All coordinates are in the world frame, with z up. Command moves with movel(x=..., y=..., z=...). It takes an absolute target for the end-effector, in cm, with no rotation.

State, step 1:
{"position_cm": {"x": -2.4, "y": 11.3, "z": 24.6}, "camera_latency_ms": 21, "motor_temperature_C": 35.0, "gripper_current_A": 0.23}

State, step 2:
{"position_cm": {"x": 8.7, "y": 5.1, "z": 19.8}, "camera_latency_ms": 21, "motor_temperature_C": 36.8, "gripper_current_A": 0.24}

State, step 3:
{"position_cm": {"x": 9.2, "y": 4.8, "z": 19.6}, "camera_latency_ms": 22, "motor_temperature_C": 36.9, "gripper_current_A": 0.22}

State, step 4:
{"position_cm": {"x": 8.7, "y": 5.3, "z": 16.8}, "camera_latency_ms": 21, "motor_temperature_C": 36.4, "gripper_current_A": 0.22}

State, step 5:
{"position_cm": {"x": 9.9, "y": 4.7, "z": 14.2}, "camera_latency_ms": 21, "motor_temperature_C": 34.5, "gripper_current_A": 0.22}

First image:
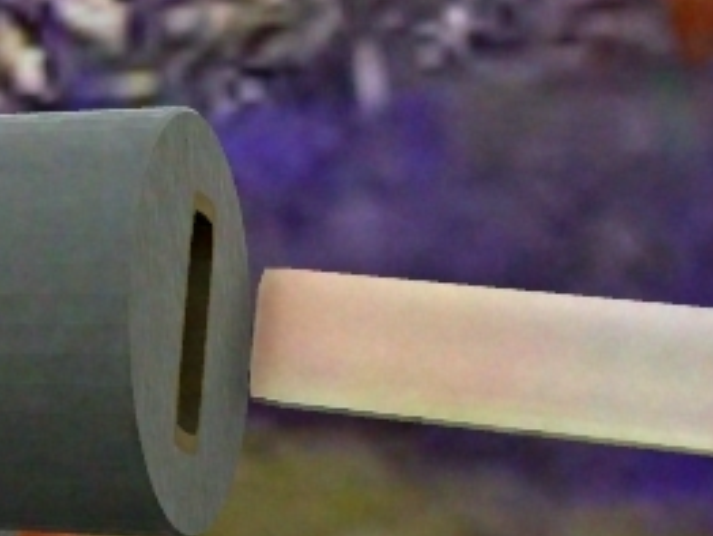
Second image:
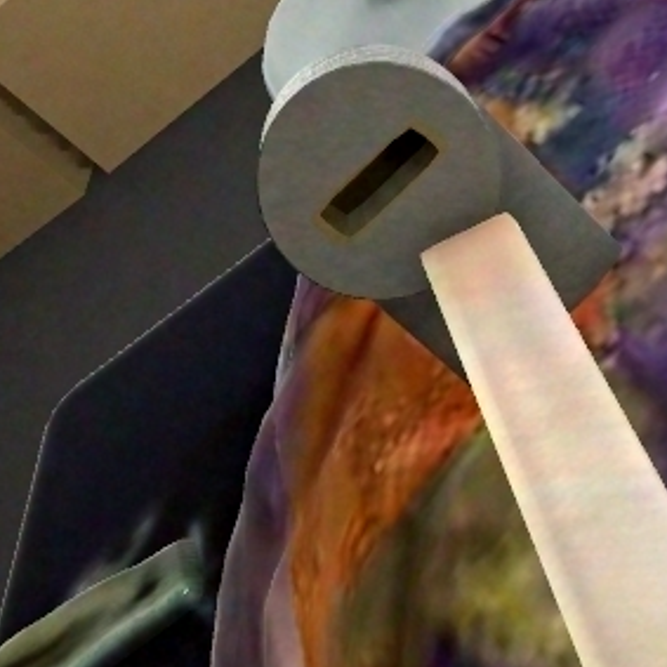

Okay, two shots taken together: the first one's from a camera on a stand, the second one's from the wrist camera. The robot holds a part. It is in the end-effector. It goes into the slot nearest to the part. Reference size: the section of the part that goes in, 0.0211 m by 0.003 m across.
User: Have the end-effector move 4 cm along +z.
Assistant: movel(x=9.9, y=4.7, z=18.2)
